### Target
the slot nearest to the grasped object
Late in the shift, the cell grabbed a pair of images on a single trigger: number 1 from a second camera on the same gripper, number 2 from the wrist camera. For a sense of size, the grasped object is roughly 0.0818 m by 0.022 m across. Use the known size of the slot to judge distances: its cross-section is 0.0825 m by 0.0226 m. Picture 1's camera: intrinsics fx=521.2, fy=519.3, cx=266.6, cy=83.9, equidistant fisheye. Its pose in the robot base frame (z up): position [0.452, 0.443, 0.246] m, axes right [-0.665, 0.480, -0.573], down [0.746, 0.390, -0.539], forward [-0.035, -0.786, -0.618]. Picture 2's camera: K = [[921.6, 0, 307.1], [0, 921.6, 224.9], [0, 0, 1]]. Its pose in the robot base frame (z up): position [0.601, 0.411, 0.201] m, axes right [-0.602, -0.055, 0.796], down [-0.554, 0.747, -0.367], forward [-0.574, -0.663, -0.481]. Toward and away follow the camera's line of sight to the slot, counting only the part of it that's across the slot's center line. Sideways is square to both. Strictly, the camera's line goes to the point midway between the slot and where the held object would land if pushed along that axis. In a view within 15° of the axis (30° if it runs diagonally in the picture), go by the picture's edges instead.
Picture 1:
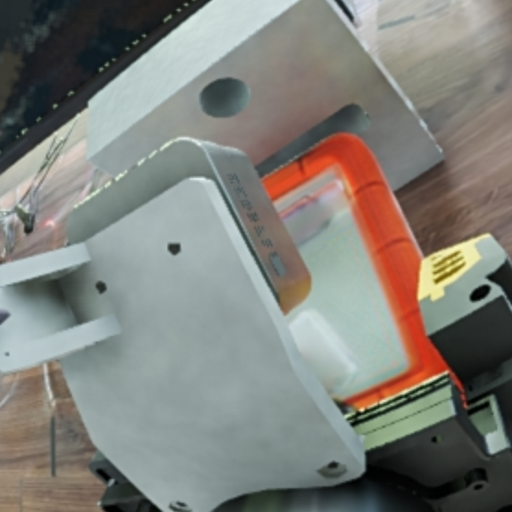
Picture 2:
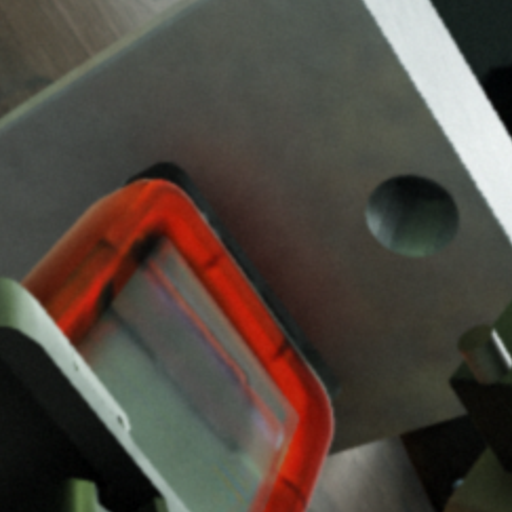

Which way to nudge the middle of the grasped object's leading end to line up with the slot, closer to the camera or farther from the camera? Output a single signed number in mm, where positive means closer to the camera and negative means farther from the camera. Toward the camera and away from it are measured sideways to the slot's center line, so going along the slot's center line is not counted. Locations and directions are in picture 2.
-9.8
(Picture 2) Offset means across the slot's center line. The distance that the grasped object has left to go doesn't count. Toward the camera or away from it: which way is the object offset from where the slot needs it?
Toward
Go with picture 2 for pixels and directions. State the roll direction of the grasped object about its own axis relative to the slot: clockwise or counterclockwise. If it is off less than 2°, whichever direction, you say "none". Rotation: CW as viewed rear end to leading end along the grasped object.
none
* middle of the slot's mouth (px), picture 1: [295, 157]
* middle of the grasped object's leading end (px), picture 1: [285, 176]
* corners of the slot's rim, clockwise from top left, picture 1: [217, 190], [353, 99], [374, 123], [244, 207]
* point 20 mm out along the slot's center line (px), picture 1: [306, 188]
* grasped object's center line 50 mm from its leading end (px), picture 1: [315, 265]
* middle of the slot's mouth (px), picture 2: [232, 294]
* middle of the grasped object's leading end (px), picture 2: [230, 301]
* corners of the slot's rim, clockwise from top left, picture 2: [109, 189], [172, 154], [349, 393], [284, 415]
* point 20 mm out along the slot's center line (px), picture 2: [206, 340]
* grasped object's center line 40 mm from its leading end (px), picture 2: [168, 409]
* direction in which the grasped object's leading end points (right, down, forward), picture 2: [0.26, -0.51, 0.82]
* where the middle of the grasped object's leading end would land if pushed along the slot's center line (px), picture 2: [248, 270]
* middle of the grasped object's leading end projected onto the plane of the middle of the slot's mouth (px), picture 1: [278, 154]
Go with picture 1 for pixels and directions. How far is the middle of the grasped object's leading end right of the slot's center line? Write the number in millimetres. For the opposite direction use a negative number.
-7.5
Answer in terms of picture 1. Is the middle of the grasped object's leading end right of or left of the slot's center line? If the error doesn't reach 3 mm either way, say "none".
left
